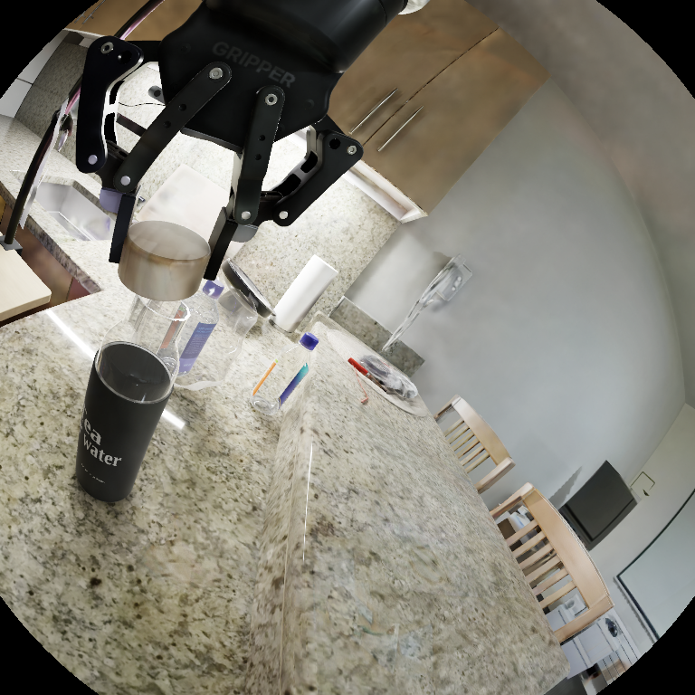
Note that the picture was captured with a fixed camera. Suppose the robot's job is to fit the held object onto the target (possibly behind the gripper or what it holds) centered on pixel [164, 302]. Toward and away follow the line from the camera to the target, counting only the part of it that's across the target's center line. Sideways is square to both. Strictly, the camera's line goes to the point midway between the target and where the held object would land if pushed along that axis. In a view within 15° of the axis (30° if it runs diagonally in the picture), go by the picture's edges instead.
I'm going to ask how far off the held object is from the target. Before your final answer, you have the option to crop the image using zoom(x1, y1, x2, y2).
zoom(40, 210, 270, 440)
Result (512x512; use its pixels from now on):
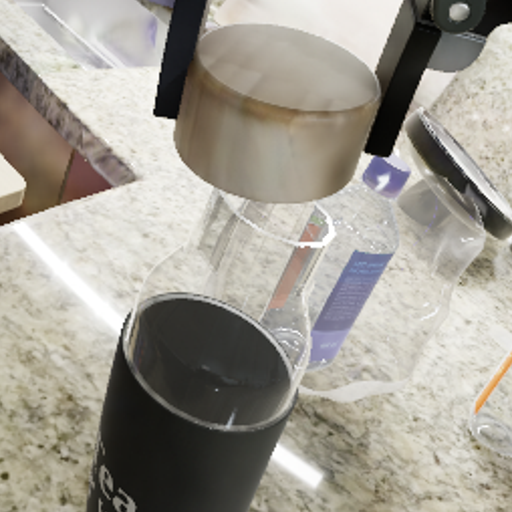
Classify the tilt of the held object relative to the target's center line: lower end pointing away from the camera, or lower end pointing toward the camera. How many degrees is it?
Away, 11°
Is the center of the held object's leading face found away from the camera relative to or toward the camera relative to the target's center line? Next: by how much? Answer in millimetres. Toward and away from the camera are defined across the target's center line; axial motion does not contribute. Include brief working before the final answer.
Lower end at [265, 146], target at [277, 205]
Gap along the axis ≈ 29.2 mm
Pushed straight on, it lands at [222, 240]
Its miss has a component of 56.0 px toward the camera
Scale that way ≈ 1.57 px/mm
Offset = 56.0 / 1.57 = 35.7 mm
=> Toward, 35.7 mm
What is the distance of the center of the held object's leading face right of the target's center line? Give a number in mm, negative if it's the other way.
-10.8
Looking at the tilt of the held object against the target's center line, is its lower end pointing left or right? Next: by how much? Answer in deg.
Right, 11°
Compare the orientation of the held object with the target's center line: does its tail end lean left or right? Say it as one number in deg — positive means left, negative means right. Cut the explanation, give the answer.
11
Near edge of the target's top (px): [265, 234]
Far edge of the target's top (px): [287, 180]
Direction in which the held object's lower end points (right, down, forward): [-0.52, 0.72, 0.46]
